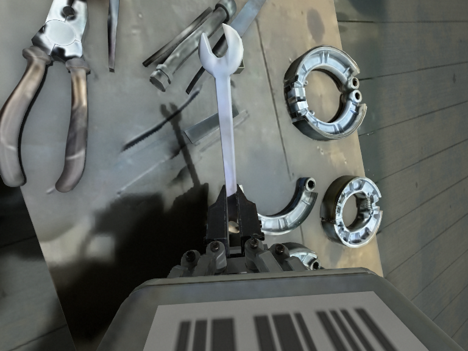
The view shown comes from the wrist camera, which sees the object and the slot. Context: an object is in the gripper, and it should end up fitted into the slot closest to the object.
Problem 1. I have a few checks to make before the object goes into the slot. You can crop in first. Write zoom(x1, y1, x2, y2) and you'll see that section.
zoom(180, 140, 310, 270)
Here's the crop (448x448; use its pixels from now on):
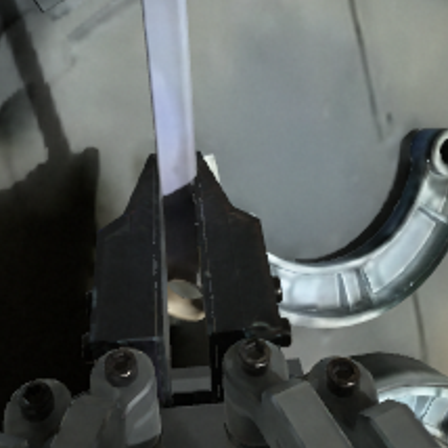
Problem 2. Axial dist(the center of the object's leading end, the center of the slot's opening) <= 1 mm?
No
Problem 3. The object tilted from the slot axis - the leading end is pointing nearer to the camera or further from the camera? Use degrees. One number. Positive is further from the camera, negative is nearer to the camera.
9
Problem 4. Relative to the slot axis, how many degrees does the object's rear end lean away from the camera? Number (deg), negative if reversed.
-9
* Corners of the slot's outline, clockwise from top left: [156, 382], [227, 376], [230, 402], [156, 408]
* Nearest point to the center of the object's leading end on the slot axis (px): [186, 316]
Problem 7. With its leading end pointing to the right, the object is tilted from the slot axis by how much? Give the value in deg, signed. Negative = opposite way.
0
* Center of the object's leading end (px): [186, 312]
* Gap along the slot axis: 0.0262 m
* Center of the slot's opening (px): [192, 392]
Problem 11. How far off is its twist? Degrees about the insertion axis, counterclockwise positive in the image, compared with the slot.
-18
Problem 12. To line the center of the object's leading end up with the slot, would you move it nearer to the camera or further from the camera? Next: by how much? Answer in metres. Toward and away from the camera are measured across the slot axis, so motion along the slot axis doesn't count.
0.0016 m nearer
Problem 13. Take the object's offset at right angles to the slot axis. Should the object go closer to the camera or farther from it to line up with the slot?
Closer
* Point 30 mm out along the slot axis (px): [185, 304]
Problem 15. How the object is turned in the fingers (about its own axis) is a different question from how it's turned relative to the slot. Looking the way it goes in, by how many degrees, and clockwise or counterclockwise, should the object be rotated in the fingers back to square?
It should be rotated 17° counterclockwise back to square.
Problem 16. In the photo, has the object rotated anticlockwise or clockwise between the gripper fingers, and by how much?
It has rotated 17° clockwise between the fingers.
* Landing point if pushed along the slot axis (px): [192, 387]
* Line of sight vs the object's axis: 41°
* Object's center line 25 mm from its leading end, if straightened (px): [179, 231]
